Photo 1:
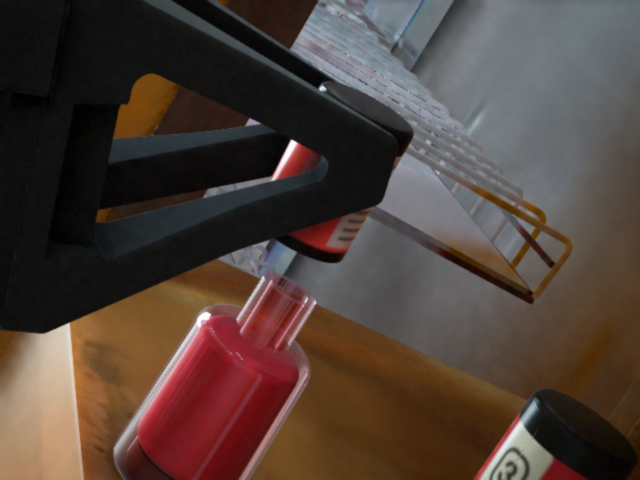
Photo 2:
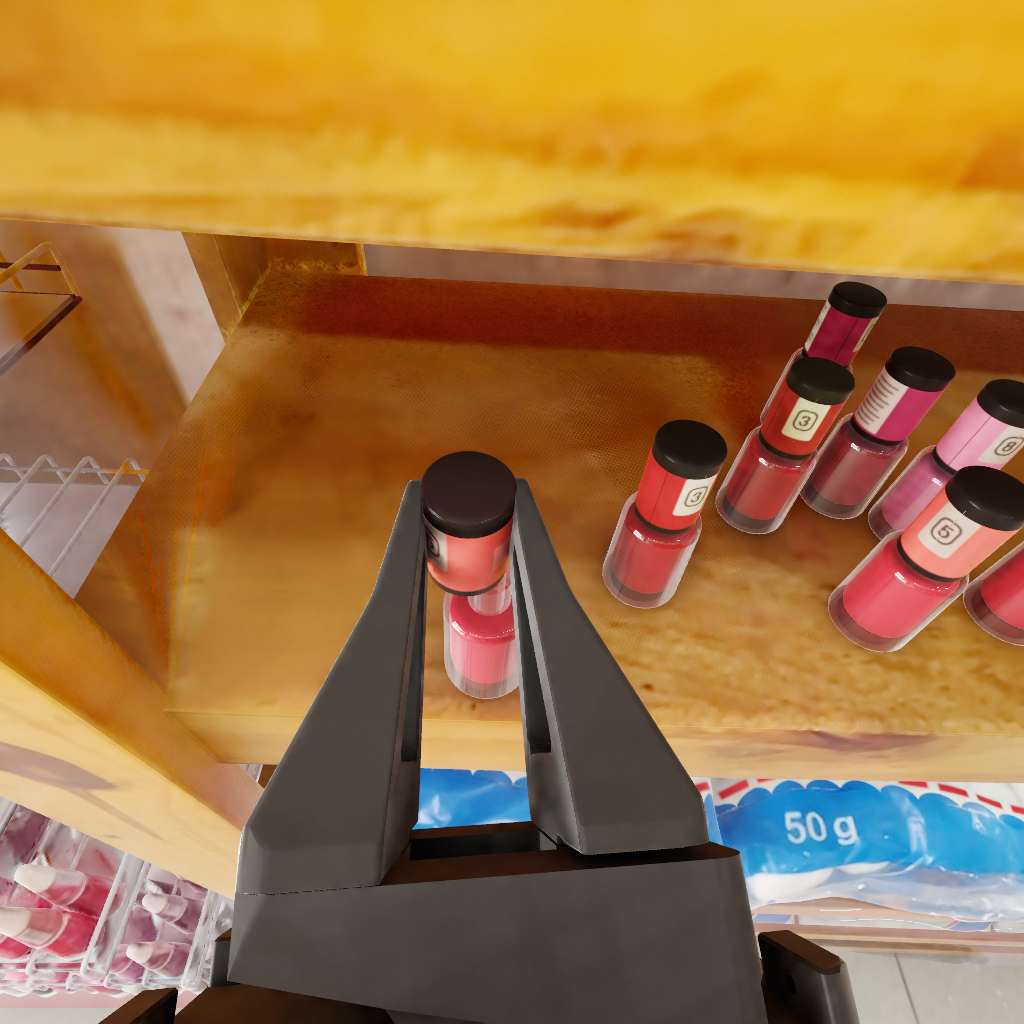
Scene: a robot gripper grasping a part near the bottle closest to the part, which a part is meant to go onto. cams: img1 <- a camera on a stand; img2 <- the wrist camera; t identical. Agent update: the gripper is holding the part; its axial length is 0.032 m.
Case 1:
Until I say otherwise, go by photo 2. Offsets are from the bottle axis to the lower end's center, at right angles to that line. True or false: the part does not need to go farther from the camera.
False

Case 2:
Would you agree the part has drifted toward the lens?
Yes

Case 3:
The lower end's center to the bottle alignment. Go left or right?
Right

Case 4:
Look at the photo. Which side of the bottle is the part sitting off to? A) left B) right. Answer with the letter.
A

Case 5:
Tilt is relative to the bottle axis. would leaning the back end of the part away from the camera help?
yes

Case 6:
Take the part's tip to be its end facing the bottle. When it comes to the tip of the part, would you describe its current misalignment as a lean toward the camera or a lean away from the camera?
Away
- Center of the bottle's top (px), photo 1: (290, 289)
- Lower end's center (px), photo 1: (298, 234)
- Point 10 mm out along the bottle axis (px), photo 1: (314, 250)
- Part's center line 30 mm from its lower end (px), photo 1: (365, 113)
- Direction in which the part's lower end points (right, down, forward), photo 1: [-0.47, 0.83, 0.30]
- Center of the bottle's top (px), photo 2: (490, 575)
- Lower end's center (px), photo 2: (467, 560)
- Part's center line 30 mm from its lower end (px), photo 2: (468, 489)
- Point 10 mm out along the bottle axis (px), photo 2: (491, 554)
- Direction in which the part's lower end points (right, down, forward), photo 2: [-0.08, 0.61, 0.79]
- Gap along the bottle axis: 9.7 mm
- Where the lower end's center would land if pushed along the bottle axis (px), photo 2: (467, 581)
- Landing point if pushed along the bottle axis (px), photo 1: (275, 271)

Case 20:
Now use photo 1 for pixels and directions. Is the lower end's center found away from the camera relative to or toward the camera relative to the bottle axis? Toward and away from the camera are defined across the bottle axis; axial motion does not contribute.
Away

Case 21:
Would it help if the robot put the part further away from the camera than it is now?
No
